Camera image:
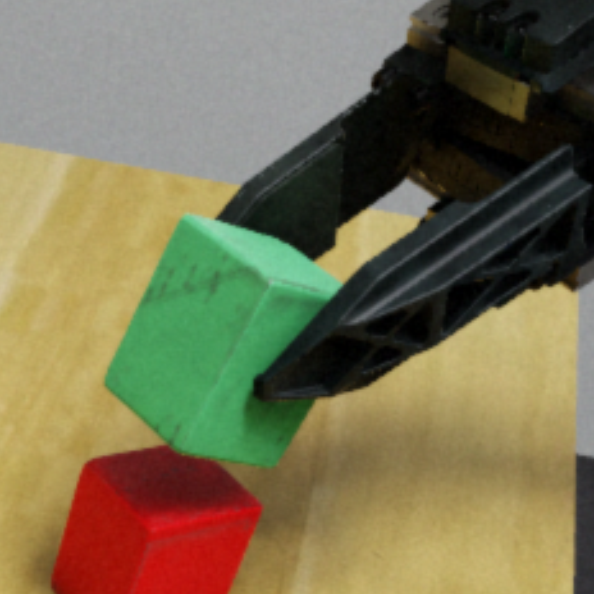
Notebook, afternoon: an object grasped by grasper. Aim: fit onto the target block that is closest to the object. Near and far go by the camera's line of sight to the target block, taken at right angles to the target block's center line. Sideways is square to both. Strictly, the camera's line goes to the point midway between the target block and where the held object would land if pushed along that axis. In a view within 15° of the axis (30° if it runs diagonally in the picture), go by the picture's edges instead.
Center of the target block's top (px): (173, 480)
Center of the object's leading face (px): (187, 428)
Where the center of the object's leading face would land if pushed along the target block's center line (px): (165, 490)
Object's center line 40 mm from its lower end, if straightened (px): (245, 257)
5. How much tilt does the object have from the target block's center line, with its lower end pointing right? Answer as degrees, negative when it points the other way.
-11
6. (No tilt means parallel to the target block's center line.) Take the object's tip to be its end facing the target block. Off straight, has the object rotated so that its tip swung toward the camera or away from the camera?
Toward the camera
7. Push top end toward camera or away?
toward
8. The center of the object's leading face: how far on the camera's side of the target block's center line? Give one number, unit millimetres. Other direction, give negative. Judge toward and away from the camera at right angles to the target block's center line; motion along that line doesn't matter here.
6.4
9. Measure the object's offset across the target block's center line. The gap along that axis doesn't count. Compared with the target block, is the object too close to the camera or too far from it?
Too close
